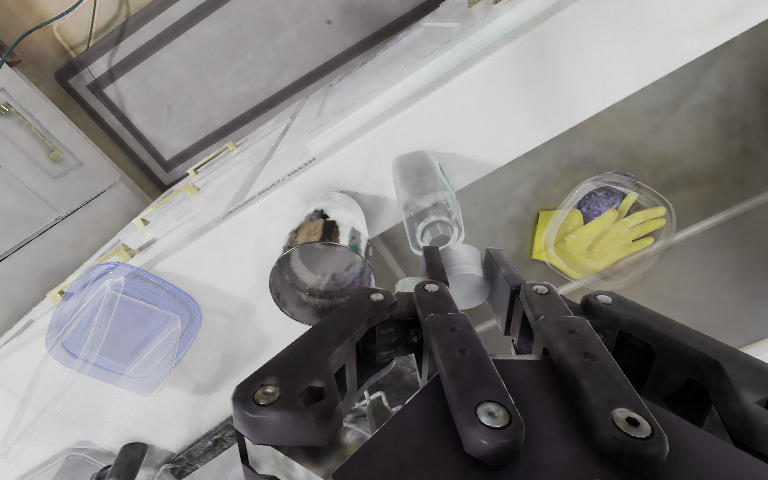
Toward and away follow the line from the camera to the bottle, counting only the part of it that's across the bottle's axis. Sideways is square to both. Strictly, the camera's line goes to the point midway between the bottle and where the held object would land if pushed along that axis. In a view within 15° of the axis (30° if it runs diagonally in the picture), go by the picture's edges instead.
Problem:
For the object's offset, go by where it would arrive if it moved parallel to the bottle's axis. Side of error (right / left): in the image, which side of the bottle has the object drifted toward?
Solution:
Right
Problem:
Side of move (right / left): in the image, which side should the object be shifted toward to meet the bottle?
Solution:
Left
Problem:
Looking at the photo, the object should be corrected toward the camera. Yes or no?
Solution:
No
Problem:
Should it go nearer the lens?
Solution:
No
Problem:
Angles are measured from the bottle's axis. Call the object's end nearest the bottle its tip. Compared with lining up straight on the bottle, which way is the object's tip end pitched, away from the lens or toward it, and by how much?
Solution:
Toward the lens, 7°
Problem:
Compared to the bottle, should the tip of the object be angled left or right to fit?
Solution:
Left.
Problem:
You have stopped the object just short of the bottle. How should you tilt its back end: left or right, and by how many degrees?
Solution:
Right, 8°
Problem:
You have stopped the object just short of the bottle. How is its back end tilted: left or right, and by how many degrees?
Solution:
Left, 8°
